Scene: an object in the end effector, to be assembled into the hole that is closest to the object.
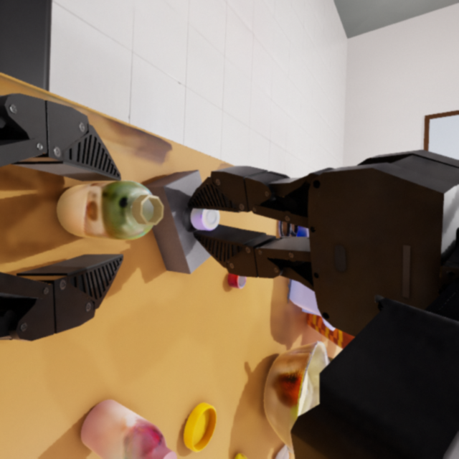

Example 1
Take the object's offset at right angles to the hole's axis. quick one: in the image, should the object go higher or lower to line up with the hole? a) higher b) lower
b

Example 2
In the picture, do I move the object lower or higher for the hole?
Move it lower in the picture.

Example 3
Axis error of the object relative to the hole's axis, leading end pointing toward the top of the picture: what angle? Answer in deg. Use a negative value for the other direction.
2

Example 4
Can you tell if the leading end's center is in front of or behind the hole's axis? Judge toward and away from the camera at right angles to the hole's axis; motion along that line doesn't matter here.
behind

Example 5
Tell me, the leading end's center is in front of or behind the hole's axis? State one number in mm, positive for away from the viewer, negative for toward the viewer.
6
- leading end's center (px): (199, 216)
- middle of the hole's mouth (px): (191, 219)
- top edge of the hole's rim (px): (191, 205)
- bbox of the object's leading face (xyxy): [189, 204, 208, 229]
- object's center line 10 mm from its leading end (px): (207, 217)
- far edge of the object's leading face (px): (208, 217)
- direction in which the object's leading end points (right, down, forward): [-0.74, -0.06, 0.67]
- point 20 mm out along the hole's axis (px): (208, 219)
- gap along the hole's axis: 5 mm
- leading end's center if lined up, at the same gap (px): (195, 219)
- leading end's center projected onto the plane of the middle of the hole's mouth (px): (195, 216)
